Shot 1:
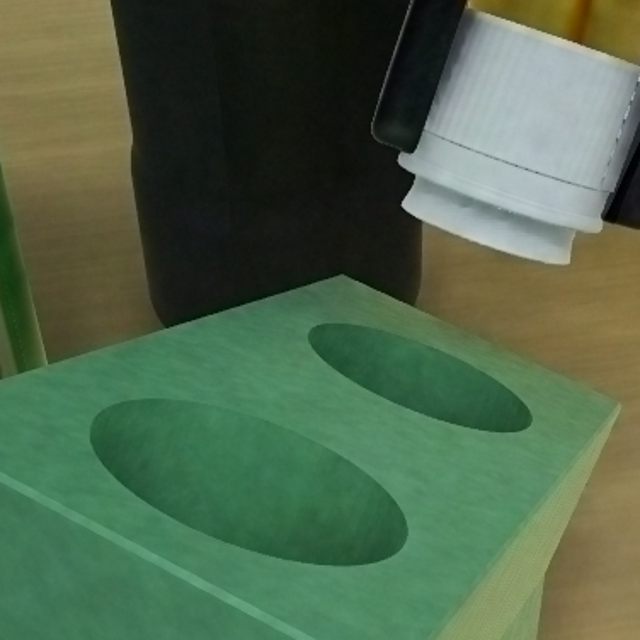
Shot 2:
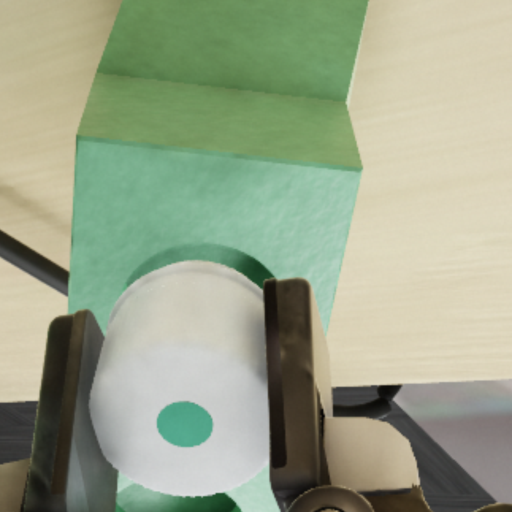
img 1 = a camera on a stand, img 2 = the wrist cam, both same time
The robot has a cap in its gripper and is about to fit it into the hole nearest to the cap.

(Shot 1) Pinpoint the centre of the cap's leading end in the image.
(485, 234)
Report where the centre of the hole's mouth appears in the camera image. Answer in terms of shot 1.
(420, 375)
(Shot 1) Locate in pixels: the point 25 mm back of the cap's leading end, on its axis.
(545, 64)
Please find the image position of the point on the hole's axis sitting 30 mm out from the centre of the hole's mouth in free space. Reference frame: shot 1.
(502, 175)
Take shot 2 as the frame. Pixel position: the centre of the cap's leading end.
(199, 324)
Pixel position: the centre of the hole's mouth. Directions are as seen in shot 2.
(202, 317)
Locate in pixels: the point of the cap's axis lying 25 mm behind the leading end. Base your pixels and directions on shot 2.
(186, 410)
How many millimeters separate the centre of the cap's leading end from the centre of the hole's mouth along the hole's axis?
19.9 mm
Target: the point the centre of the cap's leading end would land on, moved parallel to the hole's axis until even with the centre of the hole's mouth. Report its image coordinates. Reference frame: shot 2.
(201, 266)
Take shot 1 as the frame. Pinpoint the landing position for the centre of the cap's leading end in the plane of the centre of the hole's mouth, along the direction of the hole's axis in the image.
(434, 357)
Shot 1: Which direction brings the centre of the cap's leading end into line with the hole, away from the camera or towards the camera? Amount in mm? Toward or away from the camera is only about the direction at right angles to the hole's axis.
towards, 11.7 mm
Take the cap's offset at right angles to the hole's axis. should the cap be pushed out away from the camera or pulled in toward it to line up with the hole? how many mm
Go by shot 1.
pulled in toward the camera, 11.7 mm
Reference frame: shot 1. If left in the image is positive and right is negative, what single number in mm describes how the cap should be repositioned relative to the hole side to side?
+0.9 mm
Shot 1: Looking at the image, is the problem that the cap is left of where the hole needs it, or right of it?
It's right of it.
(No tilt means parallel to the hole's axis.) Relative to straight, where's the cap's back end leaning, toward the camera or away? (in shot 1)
It's leaning away from the camera.
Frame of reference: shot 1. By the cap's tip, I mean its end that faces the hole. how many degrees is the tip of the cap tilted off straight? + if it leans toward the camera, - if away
+3°
